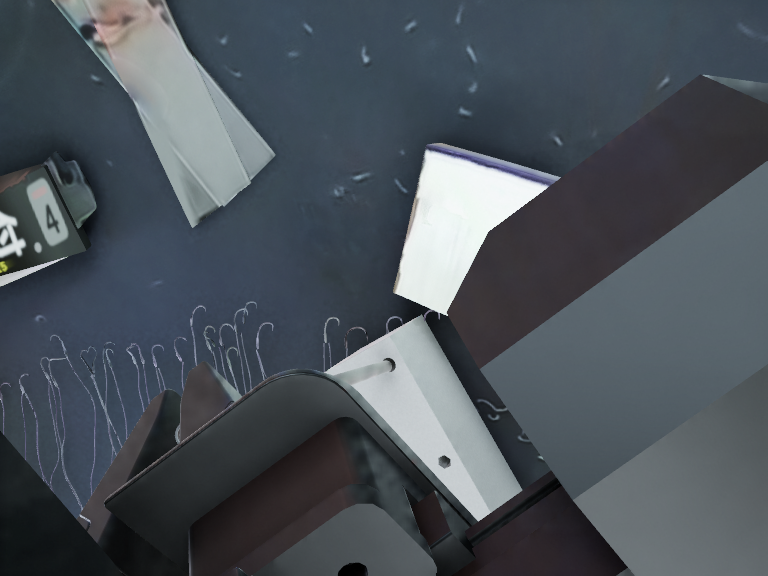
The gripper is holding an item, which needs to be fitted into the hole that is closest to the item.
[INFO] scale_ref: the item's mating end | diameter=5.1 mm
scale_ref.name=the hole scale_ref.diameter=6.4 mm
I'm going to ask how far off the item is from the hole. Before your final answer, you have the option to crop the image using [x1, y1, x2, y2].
[340, 330, 440, 430]
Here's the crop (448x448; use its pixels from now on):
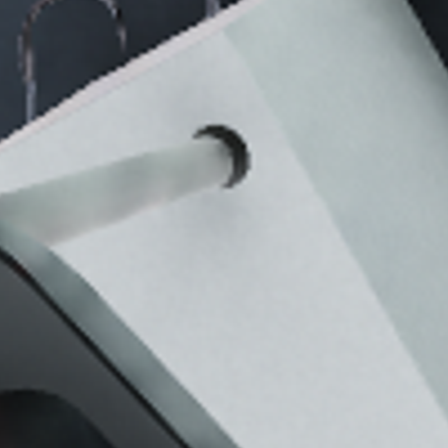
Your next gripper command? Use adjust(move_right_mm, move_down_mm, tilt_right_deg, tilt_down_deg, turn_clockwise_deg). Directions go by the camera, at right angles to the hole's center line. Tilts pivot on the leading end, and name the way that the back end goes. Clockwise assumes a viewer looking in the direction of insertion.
adjust(0.4, -0.2, -12, 13, 0)
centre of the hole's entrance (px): x=218, y=156
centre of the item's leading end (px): x=207, y=163
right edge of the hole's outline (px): x=250, y=159
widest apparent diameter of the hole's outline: 68 px
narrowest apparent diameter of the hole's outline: 59 px
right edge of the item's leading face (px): x=233, y=165
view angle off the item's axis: 9°
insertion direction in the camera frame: [0.36, -0.19, 0.91]
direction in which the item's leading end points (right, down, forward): [0.15, 0.03, 0.99]
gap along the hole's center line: 2.0 mm
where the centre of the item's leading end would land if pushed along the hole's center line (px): x=215, y=157
